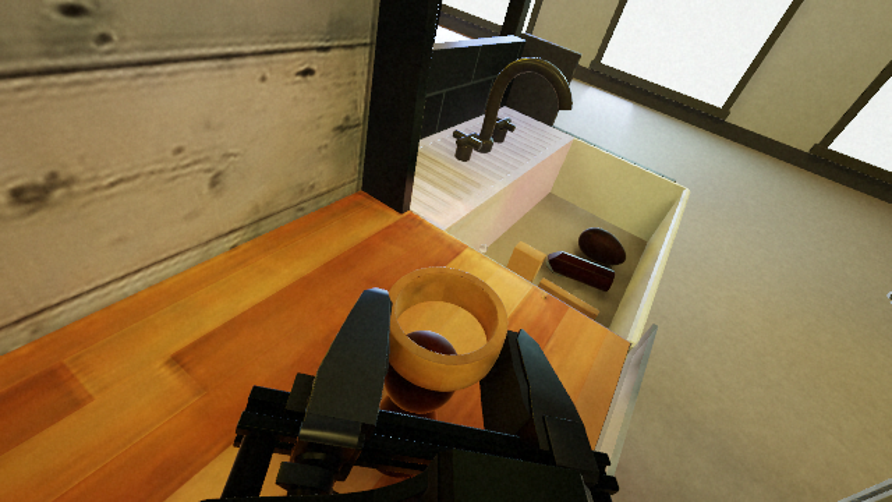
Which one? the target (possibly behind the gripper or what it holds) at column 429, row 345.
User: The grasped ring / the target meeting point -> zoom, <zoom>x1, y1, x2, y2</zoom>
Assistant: <zoom>350, 240, 520, 410</zoom>
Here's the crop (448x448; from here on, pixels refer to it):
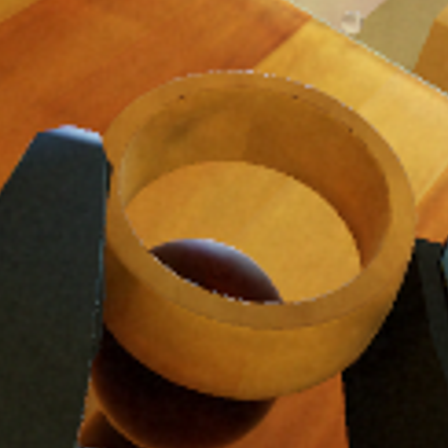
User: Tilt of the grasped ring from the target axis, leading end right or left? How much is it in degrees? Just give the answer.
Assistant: 2.8° right
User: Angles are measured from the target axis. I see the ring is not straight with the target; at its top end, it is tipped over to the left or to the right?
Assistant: It is tipped to the left.
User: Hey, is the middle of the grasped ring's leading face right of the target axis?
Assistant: Yes
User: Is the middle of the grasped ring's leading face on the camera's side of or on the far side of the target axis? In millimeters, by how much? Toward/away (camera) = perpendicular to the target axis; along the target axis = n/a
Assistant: 3.3 mm to the camera's side
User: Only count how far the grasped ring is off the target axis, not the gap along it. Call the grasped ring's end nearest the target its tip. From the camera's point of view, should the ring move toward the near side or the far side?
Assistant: Toward the far side.
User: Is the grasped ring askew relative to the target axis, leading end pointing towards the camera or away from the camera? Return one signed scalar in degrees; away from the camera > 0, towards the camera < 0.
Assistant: 2.6
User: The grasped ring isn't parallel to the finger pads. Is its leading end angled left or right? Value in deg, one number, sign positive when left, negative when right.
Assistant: -12.8
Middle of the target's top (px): (210, 279)
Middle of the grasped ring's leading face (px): (238, 258)
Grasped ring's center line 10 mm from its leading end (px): (249, 211)
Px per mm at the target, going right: 7.0
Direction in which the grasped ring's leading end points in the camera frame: [-0.16, 0.74, 0.66]
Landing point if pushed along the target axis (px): (222, 303)
